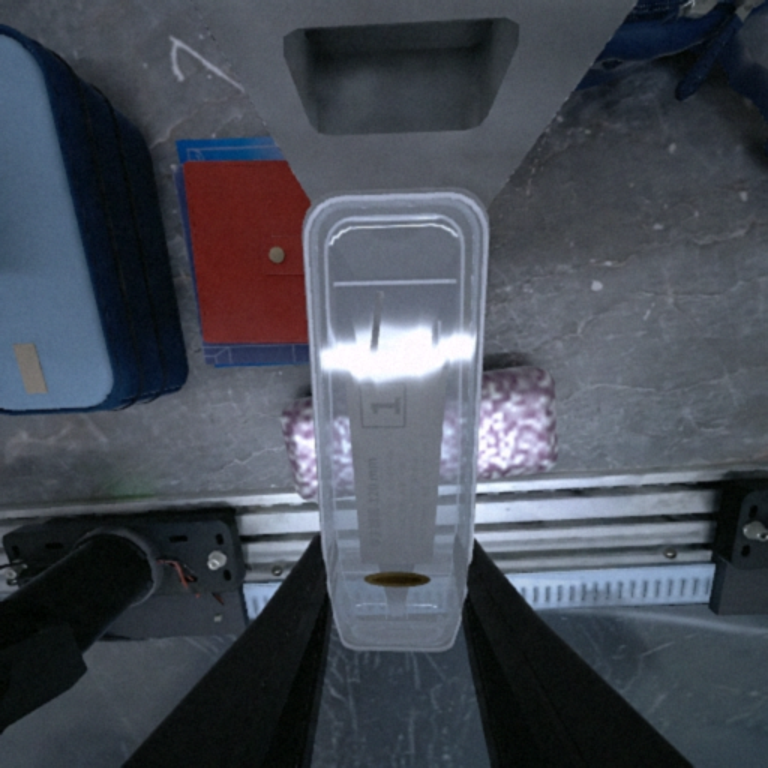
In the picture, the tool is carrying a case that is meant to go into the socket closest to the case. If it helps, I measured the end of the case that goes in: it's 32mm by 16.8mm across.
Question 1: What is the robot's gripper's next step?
Tilt the case's rear end 13° towards the camera, pivoting on its leading end. Shift the case 0.7 mm right. Then slide it straight in.
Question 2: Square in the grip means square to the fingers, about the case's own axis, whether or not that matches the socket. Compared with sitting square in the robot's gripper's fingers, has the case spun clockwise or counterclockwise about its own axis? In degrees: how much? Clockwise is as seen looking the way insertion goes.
counterclockwise, 1°
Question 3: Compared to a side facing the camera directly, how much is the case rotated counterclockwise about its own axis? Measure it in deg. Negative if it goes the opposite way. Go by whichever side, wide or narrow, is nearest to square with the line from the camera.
-1
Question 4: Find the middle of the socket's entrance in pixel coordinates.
(398, 89)
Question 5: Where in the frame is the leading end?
(394, 198)
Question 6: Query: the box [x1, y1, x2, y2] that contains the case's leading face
[307, 180, 484, 211]
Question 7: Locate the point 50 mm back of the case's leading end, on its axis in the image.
(395, 438)
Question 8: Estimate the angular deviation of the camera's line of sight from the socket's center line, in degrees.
51°
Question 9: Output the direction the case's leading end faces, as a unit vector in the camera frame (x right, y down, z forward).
[-0.02, -0.92, -0.39]
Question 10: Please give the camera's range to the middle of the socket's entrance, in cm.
6.4 cm
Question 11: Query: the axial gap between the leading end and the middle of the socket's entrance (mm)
16.2 mm
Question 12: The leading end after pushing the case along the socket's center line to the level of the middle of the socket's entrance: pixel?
(393, 88)
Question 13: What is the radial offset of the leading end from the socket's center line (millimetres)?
0.7 mm
